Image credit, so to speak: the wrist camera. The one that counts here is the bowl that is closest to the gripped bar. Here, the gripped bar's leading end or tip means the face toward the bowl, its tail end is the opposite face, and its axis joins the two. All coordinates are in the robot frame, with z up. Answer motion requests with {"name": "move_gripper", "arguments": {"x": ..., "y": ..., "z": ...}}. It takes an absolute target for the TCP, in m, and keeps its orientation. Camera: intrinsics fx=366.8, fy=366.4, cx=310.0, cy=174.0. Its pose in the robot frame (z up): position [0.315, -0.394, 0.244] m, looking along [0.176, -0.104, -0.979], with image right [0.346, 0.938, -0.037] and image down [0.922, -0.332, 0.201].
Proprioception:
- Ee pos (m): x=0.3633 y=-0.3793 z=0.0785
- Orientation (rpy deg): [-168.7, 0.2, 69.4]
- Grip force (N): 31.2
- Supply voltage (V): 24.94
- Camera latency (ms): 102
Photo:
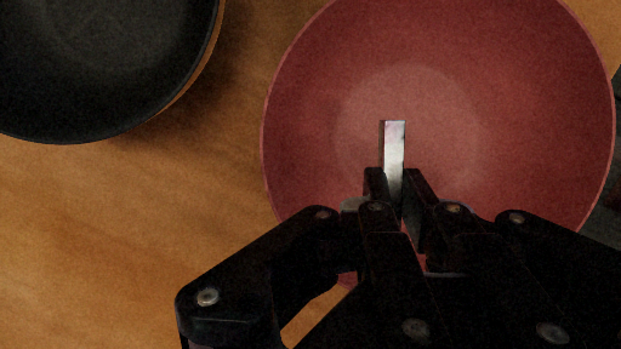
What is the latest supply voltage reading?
24.94 V

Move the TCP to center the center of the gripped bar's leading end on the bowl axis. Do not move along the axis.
{"name": "move_gripper", "arguments": {"x": 0.3582, "y": -0.3529, "z": 0.0785}}
